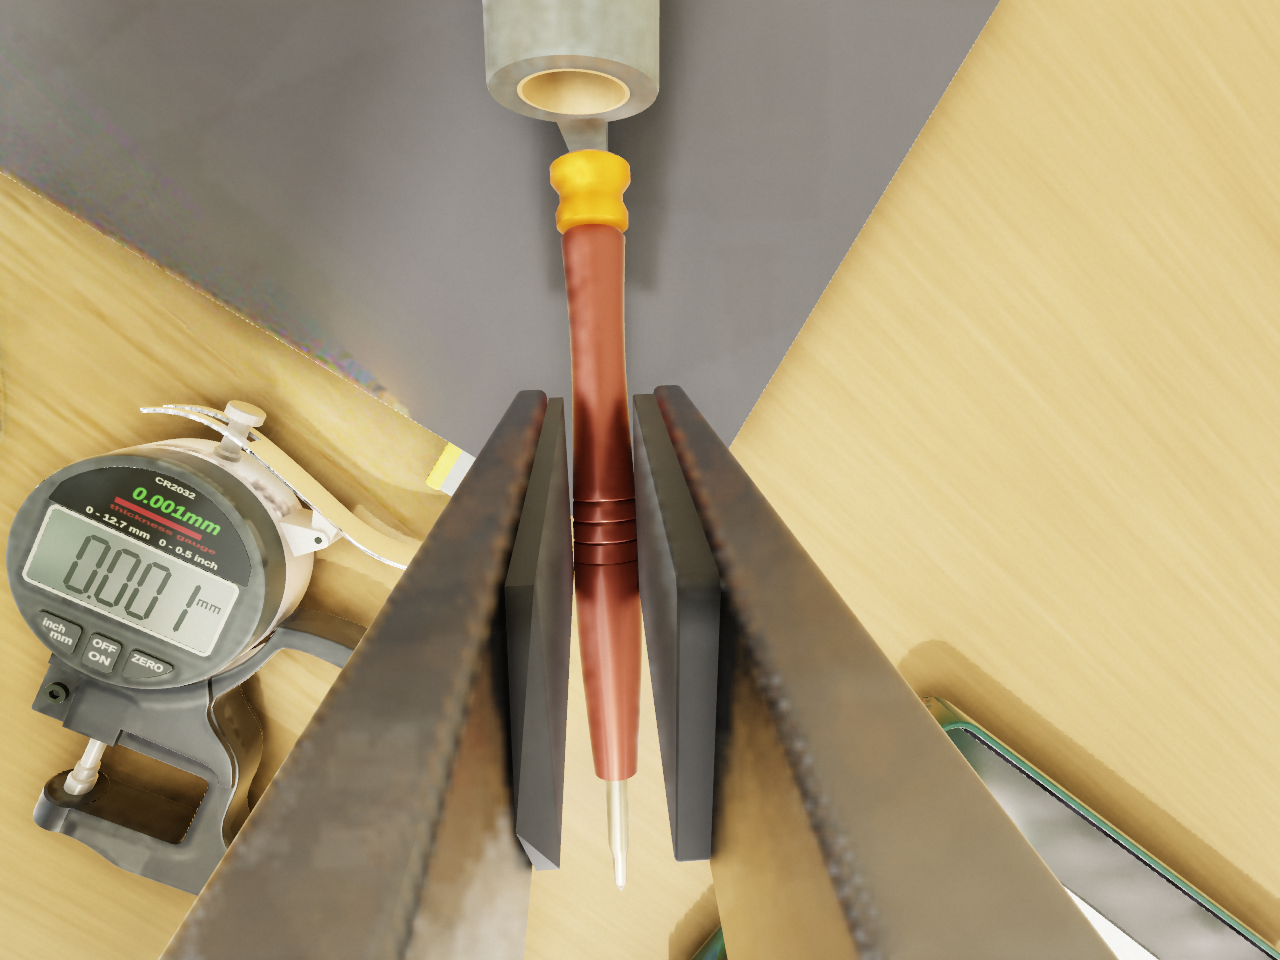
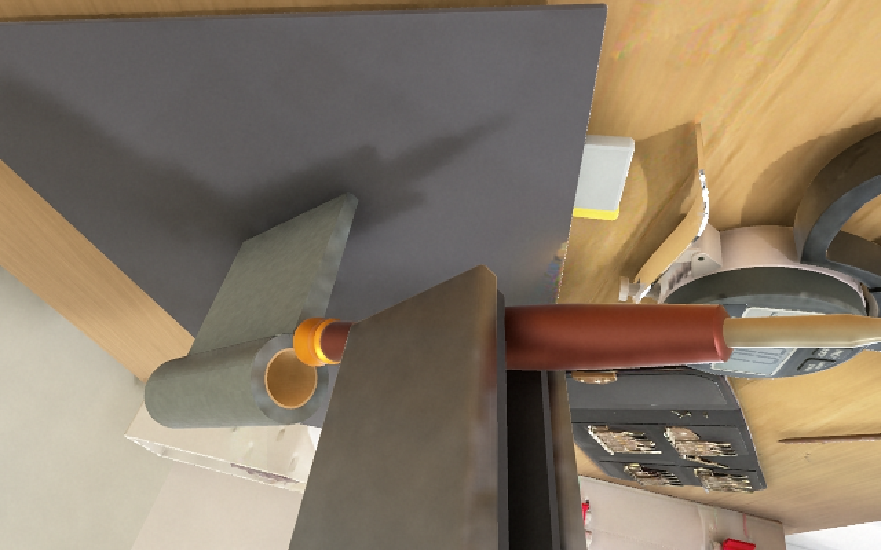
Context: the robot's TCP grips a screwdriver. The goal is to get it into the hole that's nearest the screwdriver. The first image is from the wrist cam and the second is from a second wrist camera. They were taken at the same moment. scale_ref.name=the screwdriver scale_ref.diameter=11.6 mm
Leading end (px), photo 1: [589, 165]
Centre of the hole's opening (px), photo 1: [573, 93]
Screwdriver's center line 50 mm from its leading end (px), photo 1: [604, 508]
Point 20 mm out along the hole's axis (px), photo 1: [577, 254]
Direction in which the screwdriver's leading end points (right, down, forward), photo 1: [-0.04, -1.00, -0.06]
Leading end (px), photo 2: [313, 341]
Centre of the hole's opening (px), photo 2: [292, 377]
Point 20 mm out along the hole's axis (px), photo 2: [344, 371]
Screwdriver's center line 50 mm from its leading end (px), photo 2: [466, 338]
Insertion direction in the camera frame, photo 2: [-0.76, 0.20, 0.62]
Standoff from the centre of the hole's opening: 6 mm
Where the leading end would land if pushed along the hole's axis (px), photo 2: [298, 344]
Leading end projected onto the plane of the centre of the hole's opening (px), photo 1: [589, 116]
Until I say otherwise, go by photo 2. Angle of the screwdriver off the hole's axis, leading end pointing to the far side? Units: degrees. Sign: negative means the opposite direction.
6
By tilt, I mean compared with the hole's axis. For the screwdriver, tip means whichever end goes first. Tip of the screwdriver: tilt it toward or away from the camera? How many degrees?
Toward, 6°
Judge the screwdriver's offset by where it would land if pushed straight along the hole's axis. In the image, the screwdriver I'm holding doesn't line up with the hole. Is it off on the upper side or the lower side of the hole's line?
upper
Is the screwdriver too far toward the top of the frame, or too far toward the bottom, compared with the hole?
Too far toward the top
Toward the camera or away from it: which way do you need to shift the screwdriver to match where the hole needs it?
Toward
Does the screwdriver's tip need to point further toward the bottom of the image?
Yes
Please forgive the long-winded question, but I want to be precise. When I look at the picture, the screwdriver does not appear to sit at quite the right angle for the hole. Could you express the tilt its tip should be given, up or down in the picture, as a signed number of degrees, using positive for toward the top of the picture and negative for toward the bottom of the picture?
-6°
